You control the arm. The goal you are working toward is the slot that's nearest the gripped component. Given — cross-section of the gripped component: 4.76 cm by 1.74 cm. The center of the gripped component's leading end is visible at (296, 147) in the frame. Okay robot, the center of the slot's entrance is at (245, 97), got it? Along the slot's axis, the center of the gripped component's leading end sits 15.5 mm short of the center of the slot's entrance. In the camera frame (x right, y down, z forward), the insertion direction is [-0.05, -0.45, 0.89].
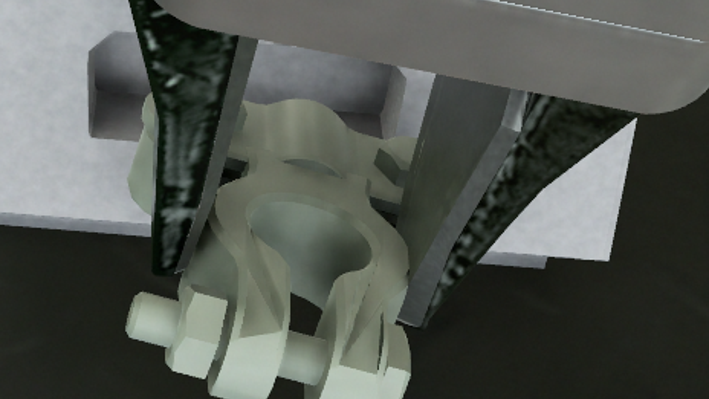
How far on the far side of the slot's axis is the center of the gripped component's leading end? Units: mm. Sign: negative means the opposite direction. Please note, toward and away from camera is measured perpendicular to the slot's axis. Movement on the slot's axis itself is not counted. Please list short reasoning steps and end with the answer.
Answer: Leading end at (296, 147), slot at (245, 97)
Gap along the axis ≈ 15.5 mm
Pushed straight in, it lands at (293, 102)
Its miss has a component of 6.7 px further from the camera
Scale that way ≈ 5.9 px/mm
Offset = 6.7 / 5.9 = 1.1 mm
So: +1.1

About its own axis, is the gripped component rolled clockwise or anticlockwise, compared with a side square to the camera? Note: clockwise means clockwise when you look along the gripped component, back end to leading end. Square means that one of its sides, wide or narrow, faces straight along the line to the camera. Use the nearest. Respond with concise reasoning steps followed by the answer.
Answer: Across its leading end, its midline runs from (166, 111) to (422, 183)
Square to the camera, that would run from (161, 150) to (430, 145)
So it's rolled about 19° clockwise
So: clockwise

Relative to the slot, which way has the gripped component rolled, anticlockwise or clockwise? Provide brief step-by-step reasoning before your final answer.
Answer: Across its leading end, its midline runs from (166, 111) to (422, 183)
Matched to the slot, that would run from (161, 135) to (428, 159)
So it's rolled about 12° clockwise
So: clockwise

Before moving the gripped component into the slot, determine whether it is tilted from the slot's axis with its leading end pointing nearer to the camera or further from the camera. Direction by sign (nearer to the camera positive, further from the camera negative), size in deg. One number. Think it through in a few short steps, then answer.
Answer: Leading end at (296, 147)
50 mm back along its center line: (299, 329)
If it were straight, that would be at (306, 326)
The difference has a component of 2.7 px further from the camera
At about 6.79 px/mm, that's 2.7 / 6.79 = 0.4 mm
Its back end leans asin(0.4 / 50) = 0° that way
So: 0

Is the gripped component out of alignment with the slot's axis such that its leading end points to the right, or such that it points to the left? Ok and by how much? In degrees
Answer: right, 1°

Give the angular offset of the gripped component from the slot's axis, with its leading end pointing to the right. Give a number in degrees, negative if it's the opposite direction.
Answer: +1

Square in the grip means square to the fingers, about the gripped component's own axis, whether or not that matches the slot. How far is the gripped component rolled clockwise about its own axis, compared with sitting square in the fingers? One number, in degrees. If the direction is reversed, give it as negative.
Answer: +6
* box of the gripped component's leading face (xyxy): [163, 82, 431, 226]
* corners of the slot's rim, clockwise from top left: (90, 28), (409, 56), (394, 163), (82, 137)
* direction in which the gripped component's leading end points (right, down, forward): [-0.03, -0.46, 0.89]
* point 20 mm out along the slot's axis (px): (245, 156)
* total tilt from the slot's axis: 1°
